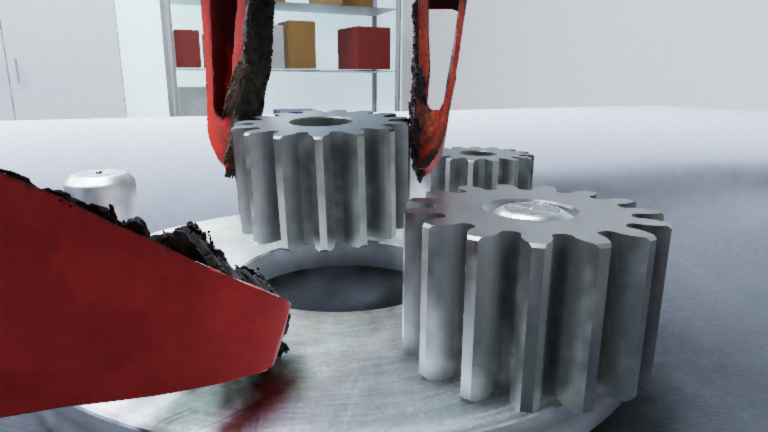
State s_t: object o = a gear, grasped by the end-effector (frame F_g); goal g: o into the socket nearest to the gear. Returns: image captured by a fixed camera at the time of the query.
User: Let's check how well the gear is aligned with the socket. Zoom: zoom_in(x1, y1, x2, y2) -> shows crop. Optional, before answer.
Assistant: zoom_in(150, 72, 510, 432)
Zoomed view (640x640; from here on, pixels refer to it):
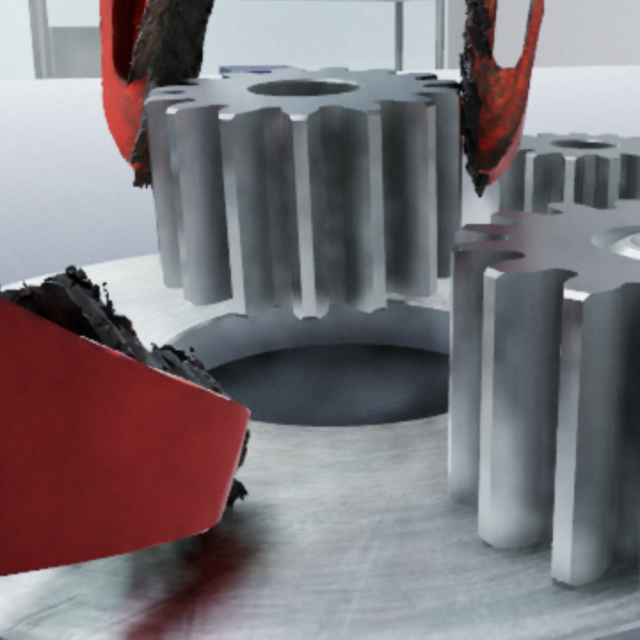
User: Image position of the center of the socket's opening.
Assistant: [343, 350]
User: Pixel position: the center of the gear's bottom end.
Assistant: [314, 265]
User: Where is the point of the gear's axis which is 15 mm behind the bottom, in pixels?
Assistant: [309, 162]
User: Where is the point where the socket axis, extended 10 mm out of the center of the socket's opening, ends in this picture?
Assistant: [342, 281]
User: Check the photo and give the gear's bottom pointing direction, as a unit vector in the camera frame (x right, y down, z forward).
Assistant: [0.02, 0.95, 0.31]
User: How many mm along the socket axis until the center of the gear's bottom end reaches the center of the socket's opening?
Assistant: 11.0 mm
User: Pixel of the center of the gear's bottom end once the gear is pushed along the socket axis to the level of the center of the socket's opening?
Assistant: [316, 338]
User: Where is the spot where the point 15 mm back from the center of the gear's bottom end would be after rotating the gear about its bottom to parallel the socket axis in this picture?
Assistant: [312, 160]
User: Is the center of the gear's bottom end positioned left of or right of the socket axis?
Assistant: left
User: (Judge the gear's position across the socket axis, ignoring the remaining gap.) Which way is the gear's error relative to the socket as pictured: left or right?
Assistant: Left
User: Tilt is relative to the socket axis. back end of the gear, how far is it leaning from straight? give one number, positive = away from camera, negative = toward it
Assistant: -4°
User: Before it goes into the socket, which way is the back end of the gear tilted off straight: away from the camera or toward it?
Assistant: The back end is tilted 4° toward the camera.
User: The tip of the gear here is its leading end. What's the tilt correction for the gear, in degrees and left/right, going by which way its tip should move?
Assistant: 2° left
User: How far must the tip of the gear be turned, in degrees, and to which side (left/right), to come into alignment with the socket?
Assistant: 2 degrees, left
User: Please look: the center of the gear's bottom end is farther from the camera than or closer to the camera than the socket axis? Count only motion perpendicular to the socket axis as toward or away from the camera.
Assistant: farther
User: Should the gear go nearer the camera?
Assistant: Yes
